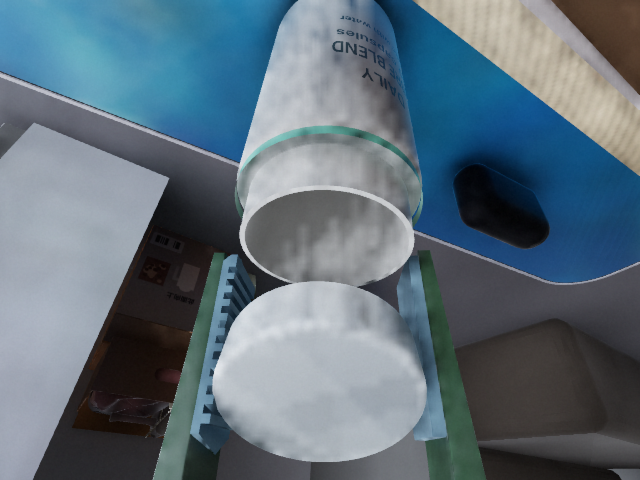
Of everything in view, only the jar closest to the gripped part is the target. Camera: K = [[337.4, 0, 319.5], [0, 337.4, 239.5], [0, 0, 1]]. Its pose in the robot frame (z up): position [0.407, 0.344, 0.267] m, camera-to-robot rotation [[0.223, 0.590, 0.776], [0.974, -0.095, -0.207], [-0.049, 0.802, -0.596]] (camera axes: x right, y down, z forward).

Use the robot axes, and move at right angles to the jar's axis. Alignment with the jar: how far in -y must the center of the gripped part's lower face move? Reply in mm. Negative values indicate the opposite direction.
-5.8

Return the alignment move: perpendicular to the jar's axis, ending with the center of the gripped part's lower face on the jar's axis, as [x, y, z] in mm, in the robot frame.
[-23.2, 5.8, 0.0]

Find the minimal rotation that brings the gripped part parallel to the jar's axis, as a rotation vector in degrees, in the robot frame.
[6, 23, 0]

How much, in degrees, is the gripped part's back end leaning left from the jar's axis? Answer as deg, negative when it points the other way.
0

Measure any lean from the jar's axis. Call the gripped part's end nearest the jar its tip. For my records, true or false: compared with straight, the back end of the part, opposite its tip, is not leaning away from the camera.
True

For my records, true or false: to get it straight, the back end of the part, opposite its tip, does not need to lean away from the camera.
False

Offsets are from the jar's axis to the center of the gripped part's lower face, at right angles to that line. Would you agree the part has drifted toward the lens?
No

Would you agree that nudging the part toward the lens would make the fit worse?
No
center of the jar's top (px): (326, 247)
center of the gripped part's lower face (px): (320, 353)
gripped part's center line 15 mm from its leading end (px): (318, 403)
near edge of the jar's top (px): (329, 184)
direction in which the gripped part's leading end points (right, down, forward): [0.04, -0.49, 0.87]
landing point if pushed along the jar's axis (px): (323, 292)
